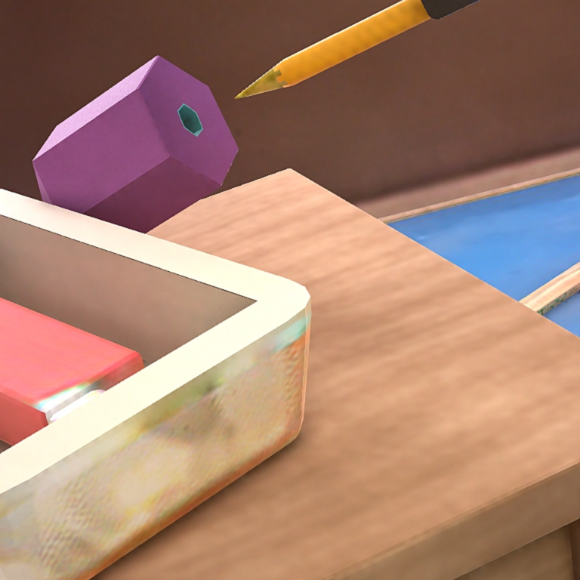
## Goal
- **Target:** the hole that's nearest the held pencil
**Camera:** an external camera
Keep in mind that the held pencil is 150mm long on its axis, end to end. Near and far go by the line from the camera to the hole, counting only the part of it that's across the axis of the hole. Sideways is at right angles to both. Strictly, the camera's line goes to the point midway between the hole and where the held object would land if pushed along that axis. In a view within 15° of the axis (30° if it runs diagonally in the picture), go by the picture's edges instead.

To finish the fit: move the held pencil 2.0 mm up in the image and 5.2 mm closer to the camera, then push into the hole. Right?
No. That move goes the wrong way. Swing the held pencil's tail end 7° up in the image and 6° closer to the camera, pivoting on its leading end. Shift the held pencil 2.0 mm up in the image and 5.2 mm farther from the camera. Then slide it straight in.
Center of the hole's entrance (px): x=190, y=119
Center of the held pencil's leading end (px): x=234, y=98
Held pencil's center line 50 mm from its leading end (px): x=380, y=27
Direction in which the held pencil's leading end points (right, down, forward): [-0.85, 0.36, 0.39]
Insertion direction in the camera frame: [-0.76, 0.42, 0.50]
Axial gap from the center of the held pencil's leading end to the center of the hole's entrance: 19.9 mm
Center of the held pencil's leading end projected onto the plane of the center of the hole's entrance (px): x=186, y=130
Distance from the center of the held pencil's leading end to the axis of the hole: 5.6 mm
